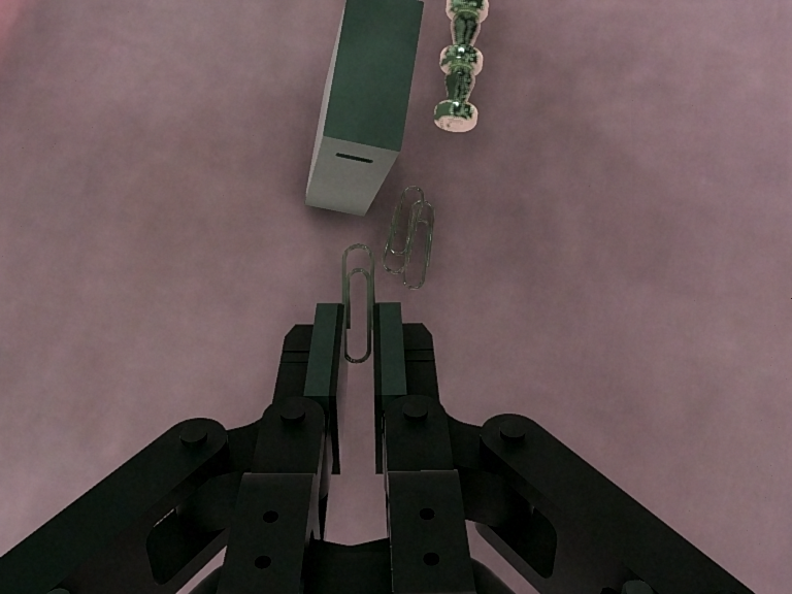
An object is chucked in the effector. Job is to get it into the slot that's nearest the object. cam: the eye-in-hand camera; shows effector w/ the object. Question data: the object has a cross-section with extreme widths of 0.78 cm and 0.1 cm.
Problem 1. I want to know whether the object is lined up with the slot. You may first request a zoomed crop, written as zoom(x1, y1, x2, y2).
zoom(210, 80, 560, 430)
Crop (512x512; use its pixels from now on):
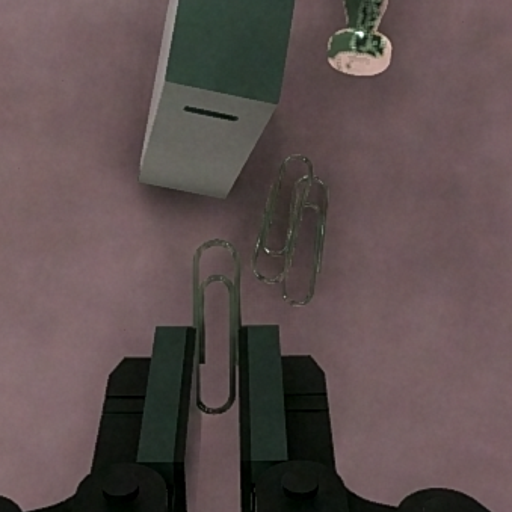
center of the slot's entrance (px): [211, 113]
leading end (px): [216, 239]
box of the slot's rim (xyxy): [183, 106, 238, 120]
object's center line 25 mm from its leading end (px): [217, 393]
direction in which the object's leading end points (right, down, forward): [-0.01, -0.99, 0.13]
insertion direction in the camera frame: [0.15, -0.97, 0.19]
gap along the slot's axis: 22.6 mm
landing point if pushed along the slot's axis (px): [237, 108]
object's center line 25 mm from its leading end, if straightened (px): [191, 390]

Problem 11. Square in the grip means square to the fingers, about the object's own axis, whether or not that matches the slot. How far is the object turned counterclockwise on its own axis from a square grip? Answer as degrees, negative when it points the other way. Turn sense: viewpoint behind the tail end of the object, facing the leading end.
5.0

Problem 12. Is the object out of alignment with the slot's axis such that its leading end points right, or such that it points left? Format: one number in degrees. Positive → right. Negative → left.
-9.4

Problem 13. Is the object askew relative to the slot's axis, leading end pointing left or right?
left

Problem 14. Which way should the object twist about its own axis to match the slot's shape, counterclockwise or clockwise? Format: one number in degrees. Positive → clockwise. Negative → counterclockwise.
14.5

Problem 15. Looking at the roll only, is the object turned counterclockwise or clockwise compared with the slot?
counterclockwise

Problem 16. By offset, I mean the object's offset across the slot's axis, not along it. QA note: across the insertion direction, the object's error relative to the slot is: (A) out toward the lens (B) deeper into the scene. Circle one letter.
A

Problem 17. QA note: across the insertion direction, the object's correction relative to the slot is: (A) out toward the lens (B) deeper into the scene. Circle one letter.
B

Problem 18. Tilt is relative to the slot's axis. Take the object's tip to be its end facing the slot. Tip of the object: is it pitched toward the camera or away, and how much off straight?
Toward, 2.8°
